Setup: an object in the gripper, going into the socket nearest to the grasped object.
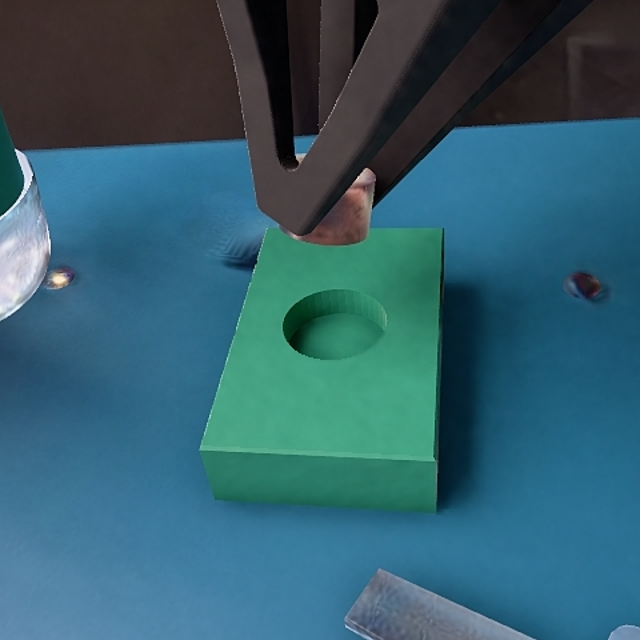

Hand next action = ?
Tilt the object's rear end 13° left and 16° toward the camera, pivoting on its bottom. Then push it straight in.
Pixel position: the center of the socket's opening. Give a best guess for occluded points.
(334, 322)
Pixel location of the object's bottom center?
(323, 228)
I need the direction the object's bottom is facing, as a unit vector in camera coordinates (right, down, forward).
[-0.12, 0.90, 0.43]
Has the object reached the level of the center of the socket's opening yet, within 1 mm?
no
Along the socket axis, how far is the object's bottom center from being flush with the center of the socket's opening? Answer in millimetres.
30.4 mm
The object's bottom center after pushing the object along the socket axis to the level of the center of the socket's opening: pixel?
(334, 321)
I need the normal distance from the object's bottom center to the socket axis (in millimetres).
0.4 mm
